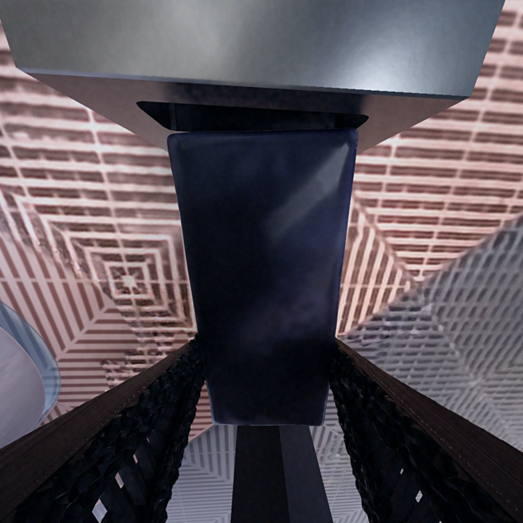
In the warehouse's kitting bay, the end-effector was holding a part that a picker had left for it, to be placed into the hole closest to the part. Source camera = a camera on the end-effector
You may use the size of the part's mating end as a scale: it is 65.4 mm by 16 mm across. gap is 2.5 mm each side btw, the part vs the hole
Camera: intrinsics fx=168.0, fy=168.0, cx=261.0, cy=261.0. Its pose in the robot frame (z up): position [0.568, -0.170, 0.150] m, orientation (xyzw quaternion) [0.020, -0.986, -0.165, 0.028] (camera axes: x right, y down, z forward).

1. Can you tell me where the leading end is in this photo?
[260, 135]

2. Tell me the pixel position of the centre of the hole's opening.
[254, 124]

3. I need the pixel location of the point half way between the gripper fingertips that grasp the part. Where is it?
[266, 342]

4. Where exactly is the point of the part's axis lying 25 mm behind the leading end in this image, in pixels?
[262, 207]

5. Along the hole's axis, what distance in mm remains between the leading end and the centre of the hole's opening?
2.4 mm

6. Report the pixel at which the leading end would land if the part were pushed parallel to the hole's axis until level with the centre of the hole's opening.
[260, 127]

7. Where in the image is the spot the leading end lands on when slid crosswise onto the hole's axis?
[254, 132]

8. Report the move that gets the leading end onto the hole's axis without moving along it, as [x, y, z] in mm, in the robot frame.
[2.2, 0.0, 2.4]

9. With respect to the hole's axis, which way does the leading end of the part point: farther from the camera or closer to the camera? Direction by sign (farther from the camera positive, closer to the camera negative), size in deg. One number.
+3

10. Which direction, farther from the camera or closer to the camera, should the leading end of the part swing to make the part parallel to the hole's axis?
closer

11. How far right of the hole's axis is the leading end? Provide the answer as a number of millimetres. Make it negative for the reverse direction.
+2.1

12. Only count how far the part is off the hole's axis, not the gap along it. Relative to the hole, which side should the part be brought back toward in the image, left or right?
Left

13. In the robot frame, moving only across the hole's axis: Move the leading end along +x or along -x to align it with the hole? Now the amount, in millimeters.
2.2 mm +x

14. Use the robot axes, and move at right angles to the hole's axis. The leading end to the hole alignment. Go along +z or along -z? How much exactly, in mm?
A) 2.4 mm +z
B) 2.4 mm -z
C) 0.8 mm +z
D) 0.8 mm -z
A

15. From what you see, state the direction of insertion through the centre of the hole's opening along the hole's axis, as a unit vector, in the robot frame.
[0.00, -1.00, 0.00]

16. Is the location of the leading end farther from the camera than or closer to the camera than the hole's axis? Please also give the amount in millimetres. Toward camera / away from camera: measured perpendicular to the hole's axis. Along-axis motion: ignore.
2.4 mm farther

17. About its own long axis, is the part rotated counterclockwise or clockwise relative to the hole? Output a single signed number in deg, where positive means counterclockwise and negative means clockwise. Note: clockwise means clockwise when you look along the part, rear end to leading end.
+2

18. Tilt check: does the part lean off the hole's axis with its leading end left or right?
left

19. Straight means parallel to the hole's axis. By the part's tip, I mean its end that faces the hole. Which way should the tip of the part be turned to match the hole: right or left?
Right

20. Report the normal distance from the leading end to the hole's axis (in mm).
3.2
